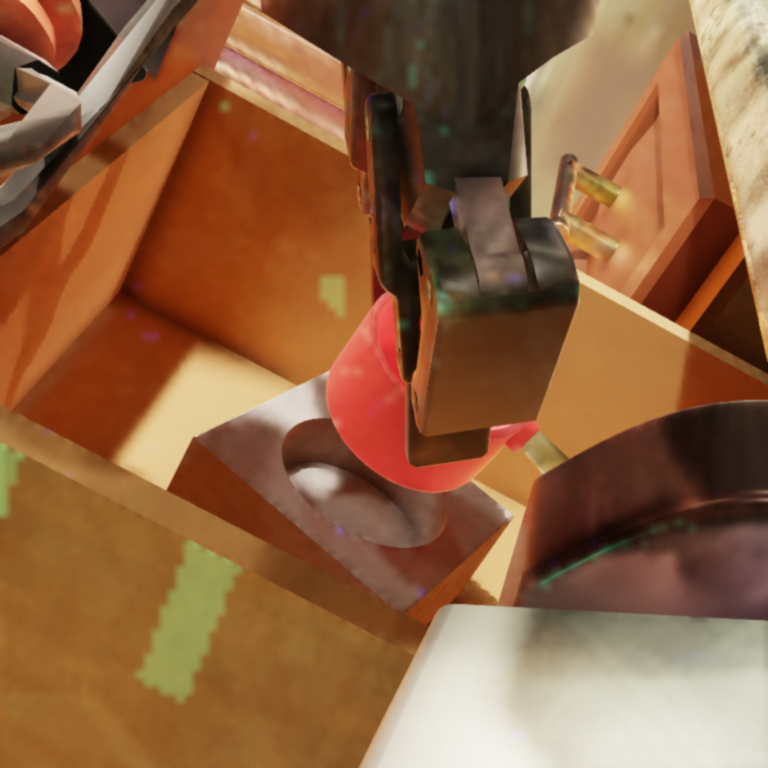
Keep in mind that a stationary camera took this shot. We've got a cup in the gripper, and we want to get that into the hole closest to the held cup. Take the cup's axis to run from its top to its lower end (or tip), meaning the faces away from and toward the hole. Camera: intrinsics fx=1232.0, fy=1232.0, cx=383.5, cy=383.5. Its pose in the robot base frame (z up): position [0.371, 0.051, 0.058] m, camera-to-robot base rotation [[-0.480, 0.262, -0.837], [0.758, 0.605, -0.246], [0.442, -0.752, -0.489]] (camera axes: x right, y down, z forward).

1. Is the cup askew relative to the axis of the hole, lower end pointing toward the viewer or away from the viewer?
away
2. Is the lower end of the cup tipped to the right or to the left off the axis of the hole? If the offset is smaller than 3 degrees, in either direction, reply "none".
left
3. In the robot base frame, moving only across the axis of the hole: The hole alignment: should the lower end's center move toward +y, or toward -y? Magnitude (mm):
-y, 0.2 mm
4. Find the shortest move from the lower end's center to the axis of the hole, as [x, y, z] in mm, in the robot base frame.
[0.1, -0.2, 0.0]
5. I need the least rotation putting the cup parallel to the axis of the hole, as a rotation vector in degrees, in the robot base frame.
[9, -10, 0]
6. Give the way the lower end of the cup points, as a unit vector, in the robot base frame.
[-0.17, -0.16, -0.97]
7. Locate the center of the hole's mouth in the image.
[366, 480]
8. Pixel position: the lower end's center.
[402, 421]
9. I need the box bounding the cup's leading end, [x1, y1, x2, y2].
[324, 352, 476, 494]
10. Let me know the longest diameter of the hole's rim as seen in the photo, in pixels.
183 px
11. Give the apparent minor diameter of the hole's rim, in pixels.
101 px
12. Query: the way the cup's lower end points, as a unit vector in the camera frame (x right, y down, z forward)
[-0.47, 0.59, 0.65]
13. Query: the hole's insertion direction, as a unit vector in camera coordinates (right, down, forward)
[-0.44, 0.75, 0.49]
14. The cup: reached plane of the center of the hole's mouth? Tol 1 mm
no
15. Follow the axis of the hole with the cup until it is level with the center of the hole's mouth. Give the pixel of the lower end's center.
[366, 480]
